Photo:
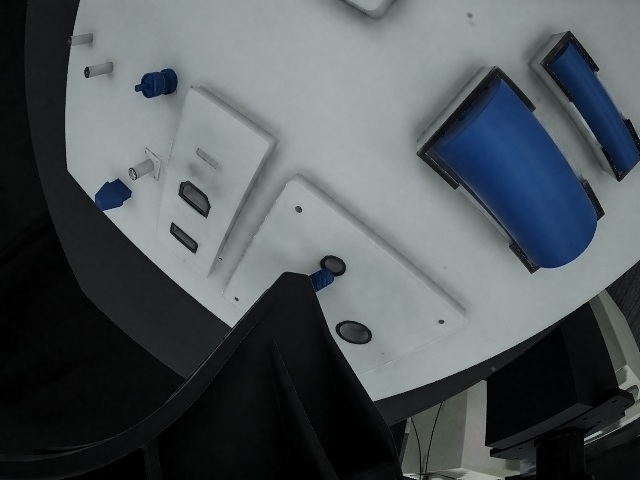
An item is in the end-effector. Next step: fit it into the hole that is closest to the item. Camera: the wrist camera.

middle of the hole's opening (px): [333, 266]
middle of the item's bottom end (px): [327, 276]
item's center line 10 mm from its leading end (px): [313, 282]
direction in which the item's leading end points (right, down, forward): [0.62, -0.20, 0.76]
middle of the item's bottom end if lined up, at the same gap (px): [330, 270]
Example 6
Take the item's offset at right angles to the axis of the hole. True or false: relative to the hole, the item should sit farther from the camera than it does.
False
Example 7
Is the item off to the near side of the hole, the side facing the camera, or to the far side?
far
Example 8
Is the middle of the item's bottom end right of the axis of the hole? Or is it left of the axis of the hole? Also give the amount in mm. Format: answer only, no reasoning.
left, 0.4 mm
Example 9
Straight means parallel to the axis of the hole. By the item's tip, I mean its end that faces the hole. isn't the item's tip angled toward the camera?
no
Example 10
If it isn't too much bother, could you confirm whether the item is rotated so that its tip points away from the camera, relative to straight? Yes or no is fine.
Yes
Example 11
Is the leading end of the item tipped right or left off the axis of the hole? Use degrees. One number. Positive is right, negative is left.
23
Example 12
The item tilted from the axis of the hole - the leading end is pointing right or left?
right
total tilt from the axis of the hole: 25°
